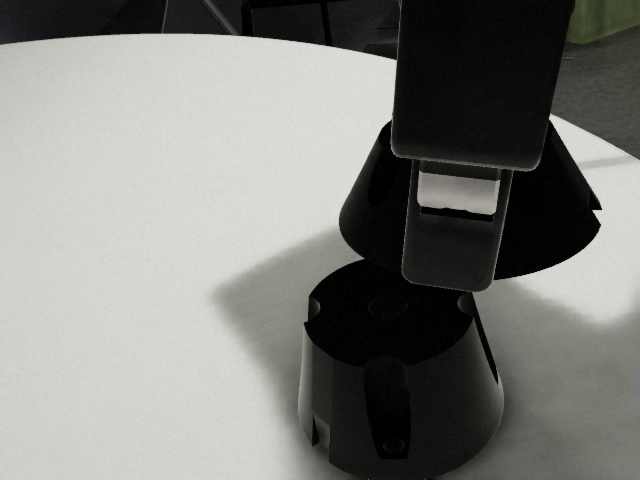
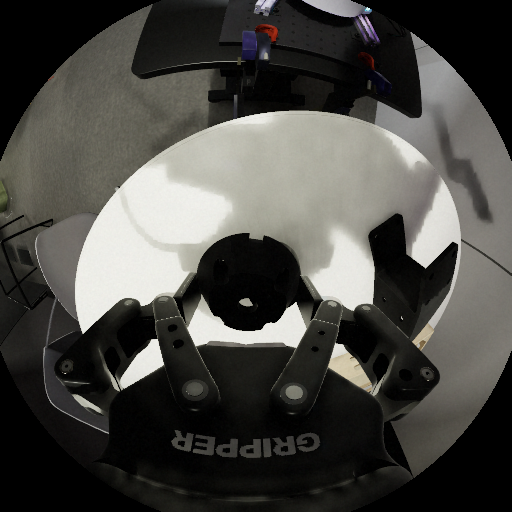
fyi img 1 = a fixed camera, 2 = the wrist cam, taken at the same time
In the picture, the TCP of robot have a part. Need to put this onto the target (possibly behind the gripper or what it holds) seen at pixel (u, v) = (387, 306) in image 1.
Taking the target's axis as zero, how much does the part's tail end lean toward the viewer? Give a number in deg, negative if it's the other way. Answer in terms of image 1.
-5

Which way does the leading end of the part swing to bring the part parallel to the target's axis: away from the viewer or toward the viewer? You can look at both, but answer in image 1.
Away

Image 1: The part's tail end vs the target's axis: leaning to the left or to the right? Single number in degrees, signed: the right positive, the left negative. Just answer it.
1

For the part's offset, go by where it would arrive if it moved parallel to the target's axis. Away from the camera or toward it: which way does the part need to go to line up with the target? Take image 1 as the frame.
toward

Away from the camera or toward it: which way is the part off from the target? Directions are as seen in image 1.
away
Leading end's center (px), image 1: (466, 210)
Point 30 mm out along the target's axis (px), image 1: (376, 217)
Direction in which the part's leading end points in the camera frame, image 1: [0.12, 0.86, 0.50]
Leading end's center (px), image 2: (248, 282)
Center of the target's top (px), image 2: (276, 291)
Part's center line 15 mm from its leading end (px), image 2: (247, 296)
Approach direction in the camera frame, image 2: [-0.11, -0.45, 0.88]
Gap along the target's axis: 14.9 mm
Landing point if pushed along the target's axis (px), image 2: (246, 271)
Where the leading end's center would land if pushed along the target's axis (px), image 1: (467, 251)
